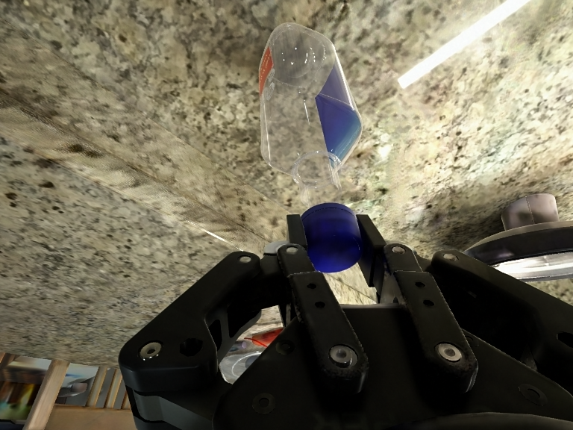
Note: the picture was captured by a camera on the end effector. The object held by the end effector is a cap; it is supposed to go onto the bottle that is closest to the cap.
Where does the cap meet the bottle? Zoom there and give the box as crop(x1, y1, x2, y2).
crop(230, 150, 390, 310)
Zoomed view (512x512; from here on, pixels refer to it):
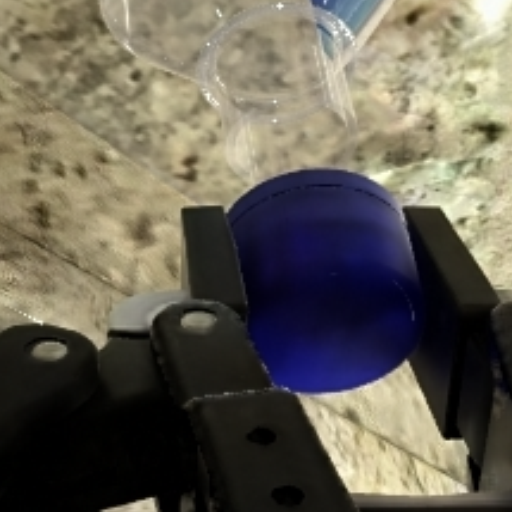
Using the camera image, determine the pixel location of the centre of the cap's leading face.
(310, 237)
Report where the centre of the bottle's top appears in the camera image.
(291, 144)
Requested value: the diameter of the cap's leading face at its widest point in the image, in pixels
189 px
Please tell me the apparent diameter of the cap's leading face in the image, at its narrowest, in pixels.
130 px
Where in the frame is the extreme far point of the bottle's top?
(299, 187)
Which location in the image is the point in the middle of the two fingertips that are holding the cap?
(304, 256)
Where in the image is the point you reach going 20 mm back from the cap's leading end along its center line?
(326, 331)
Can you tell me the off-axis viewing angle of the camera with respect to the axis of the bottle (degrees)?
48°
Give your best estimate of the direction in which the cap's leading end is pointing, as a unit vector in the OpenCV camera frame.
[-0.03, -0.69, 0.72]
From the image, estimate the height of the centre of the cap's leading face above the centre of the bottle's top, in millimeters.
26 mm
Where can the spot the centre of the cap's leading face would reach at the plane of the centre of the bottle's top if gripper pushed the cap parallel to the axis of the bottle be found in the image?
(288, 124)
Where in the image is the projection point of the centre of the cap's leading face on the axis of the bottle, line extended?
(313, 256)
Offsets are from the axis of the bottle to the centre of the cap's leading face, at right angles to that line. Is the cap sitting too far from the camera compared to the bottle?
No
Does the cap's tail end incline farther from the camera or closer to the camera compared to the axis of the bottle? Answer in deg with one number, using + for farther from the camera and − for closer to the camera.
-7
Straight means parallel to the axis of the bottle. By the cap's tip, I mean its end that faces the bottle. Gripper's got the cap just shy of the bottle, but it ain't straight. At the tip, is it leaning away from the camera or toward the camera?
Away
